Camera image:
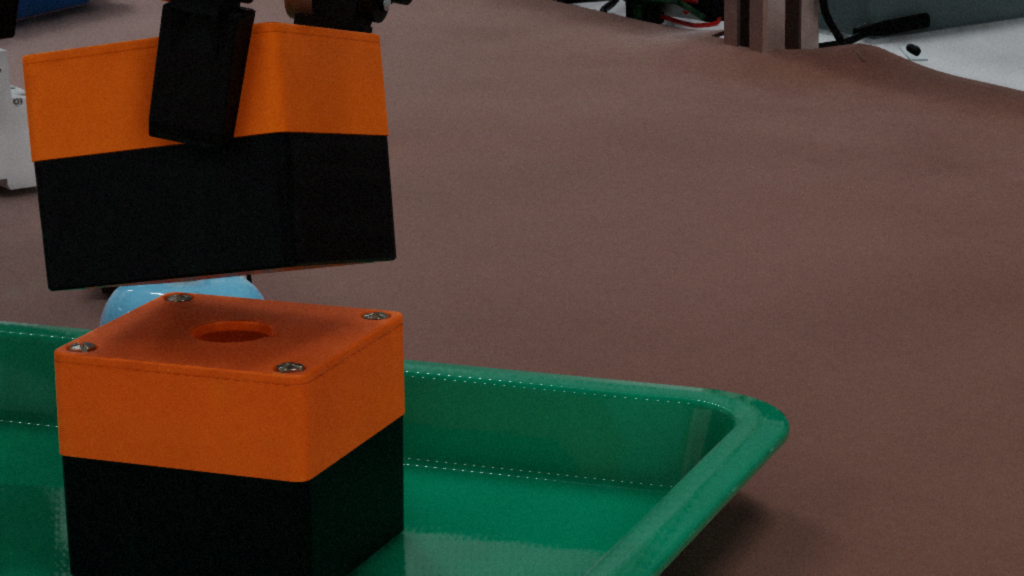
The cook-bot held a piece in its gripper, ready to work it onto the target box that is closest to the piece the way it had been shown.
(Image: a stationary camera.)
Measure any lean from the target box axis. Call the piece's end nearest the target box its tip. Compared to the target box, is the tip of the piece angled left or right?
Right.

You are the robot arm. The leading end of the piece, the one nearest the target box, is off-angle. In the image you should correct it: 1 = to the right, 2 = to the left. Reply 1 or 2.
2

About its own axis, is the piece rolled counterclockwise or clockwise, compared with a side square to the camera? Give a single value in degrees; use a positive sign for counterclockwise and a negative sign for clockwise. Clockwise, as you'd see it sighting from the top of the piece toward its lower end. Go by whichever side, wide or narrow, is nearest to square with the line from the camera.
-27

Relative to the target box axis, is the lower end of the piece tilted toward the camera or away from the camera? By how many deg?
Toward, 15°

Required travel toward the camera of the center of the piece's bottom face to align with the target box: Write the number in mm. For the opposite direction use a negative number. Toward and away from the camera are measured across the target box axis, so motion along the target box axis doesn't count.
-3.0

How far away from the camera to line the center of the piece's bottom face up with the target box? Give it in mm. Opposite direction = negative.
3.0
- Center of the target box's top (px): (231, 331)
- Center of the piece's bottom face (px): (226, 275)
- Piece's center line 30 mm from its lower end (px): (216, 168)
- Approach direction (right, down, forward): [0.01, 0.97, 0.25]
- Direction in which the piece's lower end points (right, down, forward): [0.09, 1.00, 0.00]
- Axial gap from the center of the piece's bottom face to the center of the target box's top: 17.0 mm
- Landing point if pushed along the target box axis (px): (228, 333)
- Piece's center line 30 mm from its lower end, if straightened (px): (222, 170)
